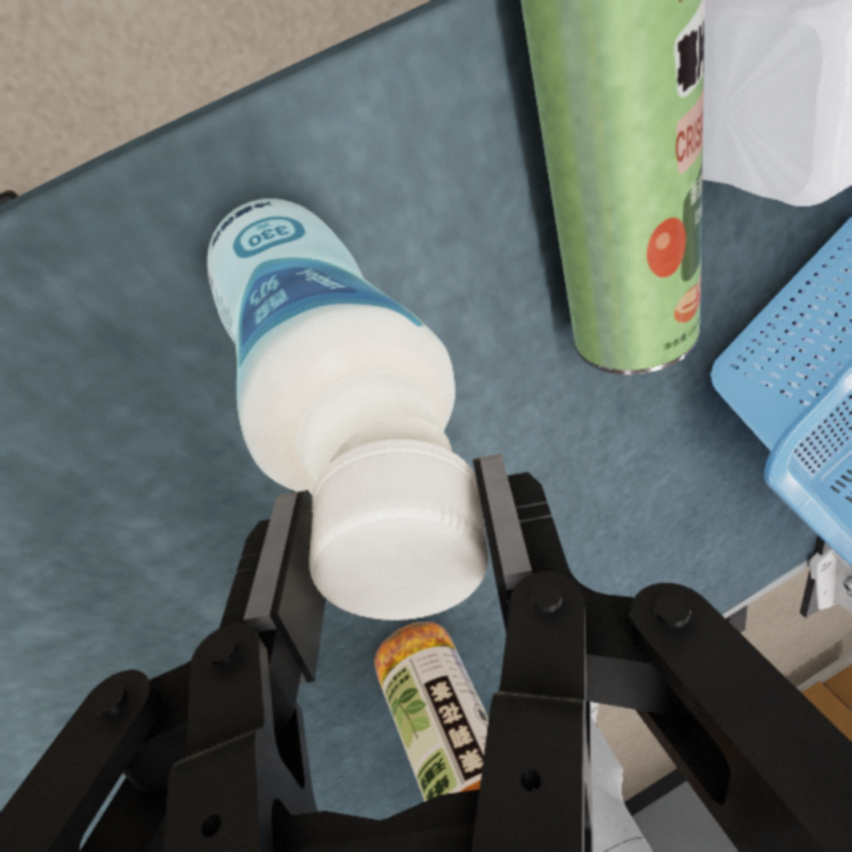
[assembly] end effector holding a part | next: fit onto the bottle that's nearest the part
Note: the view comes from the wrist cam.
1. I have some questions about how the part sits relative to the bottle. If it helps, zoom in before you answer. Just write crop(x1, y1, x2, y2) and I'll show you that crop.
crop(250, 280, 570, 600)
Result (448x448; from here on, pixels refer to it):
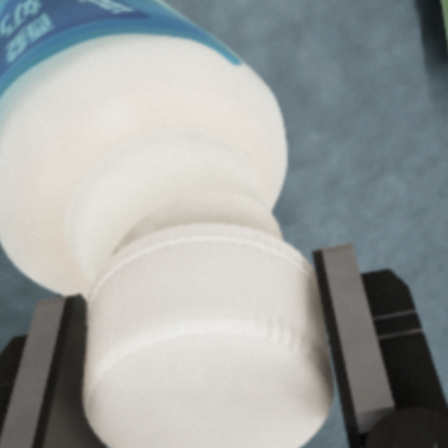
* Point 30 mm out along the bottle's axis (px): (261, 388)
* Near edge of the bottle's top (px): (160, 205)

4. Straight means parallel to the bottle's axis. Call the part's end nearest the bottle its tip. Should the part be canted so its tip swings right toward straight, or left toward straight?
Left
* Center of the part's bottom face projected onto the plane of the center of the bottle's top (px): (187, 273)
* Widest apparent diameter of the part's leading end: 234 px
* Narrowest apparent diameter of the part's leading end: 157 px
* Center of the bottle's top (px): (196, 271)

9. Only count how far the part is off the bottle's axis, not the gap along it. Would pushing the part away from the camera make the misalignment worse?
No

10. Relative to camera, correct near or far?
Far
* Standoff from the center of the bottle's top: 10 mm
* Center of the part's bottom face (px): (206, 308)
